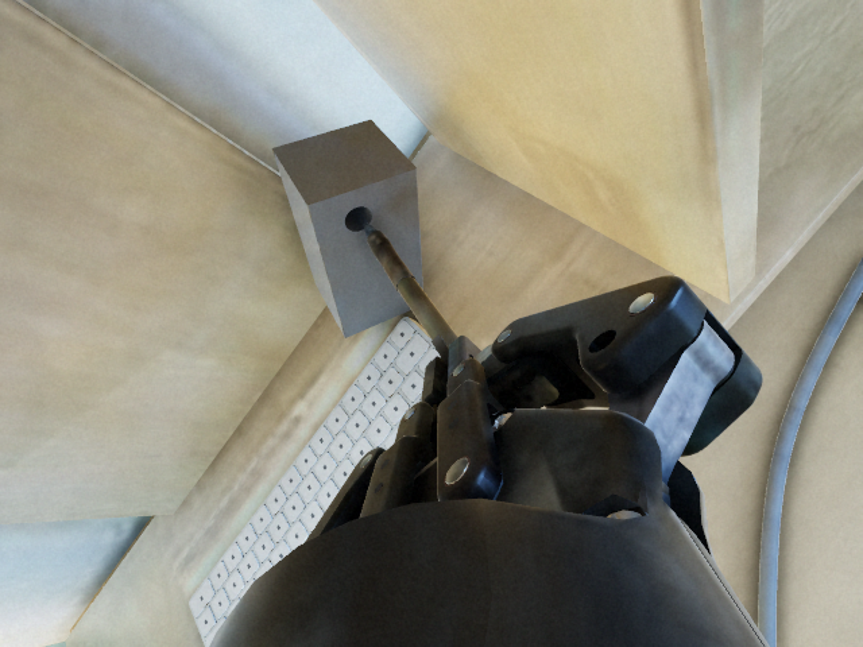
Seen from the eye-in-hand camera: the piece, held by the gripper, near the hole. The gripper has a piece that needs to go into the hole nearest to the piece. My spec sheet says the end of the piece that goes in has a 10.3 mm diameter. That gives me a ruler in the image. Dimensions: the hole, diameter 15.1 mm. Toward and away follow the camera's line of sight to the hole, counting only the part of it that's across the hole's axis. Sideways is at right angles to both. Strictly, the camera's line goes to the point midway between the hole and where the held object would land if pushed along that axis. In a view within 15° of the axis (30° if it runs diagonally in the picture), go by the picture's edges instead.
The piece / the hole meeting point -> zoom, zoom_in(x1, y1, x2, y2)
zoom_in(310, 170, 450, 310)
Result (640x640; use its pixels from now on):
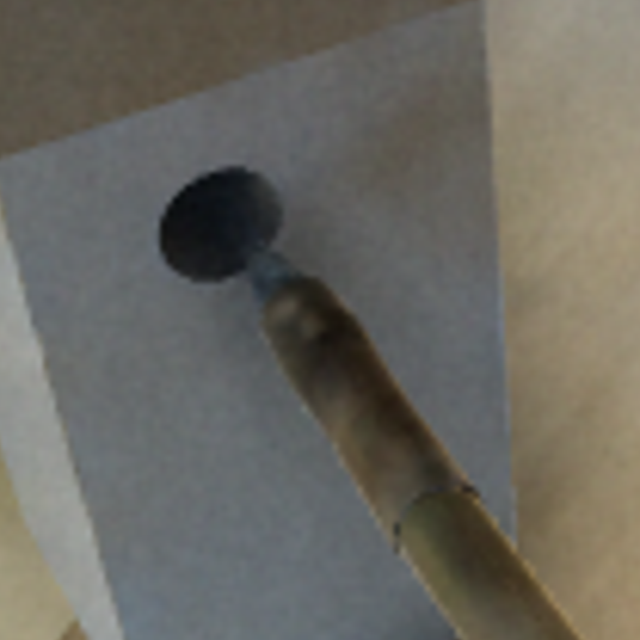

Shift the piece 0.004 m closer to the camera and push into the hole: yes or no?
Yes. It's already straight, so go ahead.
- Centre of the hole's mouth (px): (221, 226)
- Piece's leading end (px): (251, 245)
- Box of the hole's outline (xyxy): [157, 167, 282, 282]
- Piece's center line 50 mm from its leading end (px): (442, 521)
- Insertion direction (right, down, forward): [-0.48, -0.68, 0.55]
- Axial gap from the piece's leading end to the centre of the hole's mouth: 0.001 m
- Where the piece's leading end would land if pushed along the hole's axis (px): (248, 240)
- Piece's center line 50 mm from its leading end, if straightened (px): (449, 519)
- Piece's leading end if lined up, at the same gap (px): (224, 230)
